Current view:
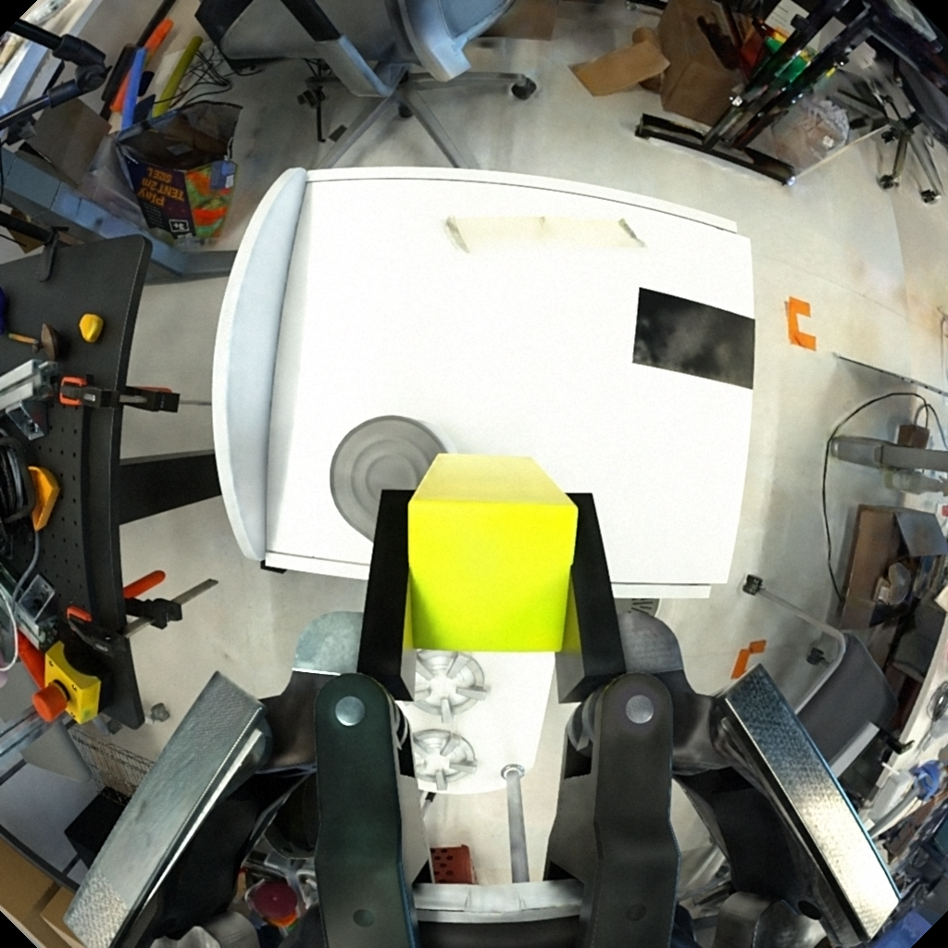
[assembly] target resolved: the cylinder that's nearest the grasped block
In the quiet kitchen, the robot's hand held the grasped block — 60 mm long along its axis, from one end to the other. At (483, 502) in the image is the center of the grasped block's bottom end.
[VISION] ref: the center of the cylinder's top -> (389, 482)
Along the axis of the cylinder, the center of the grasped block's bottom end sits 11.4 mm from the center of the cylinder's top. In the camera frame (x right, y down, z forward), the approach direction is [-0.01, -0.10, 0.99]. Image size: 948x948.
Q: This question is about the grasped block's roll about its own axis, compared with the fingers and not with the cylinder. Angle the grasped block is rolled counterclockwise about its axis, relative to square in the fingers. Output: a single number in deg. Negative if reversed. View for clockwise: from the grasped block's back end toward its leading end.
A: -1.2
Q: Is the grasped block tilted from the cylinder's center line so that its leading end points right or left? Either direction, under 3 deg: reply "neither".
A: neither
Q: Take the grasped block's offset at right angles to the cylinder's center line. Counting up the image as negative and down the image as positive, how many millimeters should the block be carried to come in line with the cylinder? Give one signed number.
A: -4.5 mm
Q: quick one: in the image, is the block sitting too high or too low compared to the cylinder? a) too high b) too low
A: b
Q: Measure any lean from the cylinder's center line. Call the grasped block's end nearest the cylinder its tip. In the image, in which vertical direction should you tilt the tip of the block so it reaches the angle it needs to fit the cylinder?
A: Down
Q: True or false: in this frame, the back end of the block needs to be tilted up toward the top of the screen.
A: True
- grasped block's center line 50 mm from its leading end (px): (488, 563)
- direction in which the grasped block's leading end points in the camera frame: [0.00, -0.18, 0.98]
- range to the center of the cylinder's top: 14.9 cm
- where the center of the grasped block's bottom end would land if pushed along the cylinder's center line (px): (482, 496)
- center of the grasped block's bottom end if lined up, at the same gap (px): (382, 487)
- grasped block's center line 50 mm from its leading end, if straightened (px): (490, 544)
